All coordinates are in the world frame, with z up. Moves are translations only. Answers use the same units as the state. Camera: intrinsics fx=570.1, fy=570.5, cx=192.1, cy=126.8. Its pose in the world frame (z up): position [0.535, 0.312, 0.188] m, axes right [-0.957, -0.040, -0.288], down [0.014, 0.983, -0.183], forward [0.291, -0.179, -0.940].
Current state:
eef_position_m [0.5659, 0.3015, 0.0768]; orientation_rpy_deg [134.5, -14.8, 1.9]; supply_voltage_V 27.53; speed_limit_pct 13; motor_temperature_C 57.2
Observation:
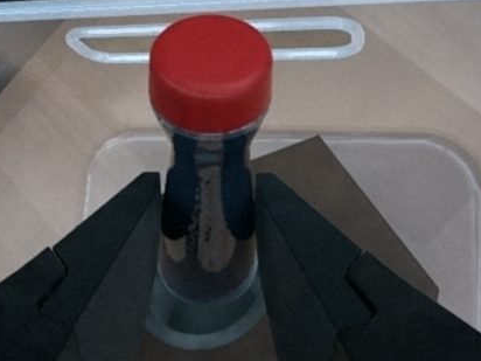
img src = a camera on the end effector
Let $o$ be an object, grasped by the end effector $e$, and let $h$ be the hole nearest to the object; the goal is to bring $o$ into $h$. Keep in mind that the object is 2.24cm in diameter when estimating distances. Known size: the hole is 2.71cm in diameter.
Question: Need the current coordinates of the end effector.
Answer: [0.5659, 0.3015, 0.0768]
